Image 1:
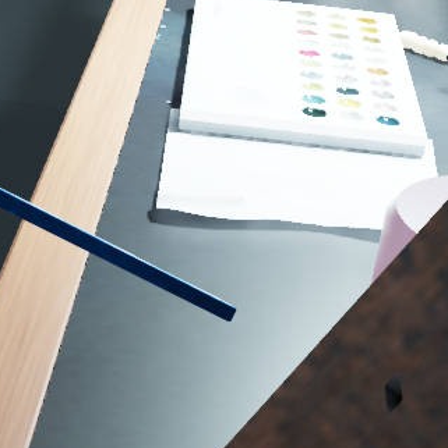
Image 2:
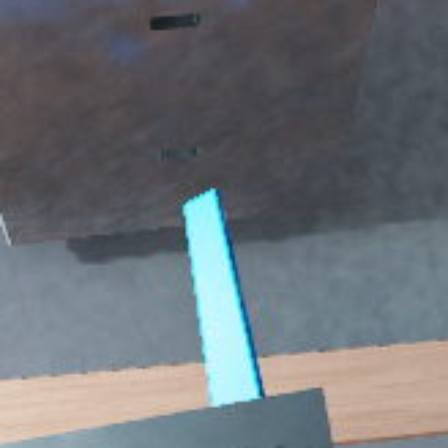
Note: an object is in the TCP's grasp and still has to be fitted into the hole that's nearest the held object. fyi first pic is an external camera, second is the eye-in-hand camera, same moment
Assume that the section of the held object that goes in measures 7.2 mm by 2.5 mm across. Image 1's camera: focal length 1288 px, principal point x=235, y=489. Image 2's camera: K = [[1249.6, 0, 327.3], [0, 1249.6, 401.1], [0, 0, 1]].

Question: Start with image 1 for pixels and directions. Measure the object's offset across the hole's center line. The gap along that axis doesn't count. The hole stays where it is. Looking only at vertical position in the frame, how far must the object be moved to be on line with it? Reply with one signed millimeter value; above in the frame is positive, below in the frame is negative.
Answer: +3.4 mm

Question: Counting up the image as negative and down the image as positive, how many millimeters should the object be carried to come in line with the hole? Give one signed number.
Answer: -3.4 mm

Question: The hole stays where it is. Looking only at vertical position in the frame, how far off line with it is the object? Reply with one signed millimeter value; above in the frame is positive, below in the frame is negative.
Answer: -3.4 mm

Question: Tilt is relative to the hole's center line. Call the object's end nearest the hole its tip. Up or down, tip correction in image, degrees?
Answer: Down 6°

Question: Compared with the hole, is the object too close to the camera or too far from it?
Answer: Too far

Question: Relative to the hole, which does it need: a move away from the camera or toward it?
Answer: toward
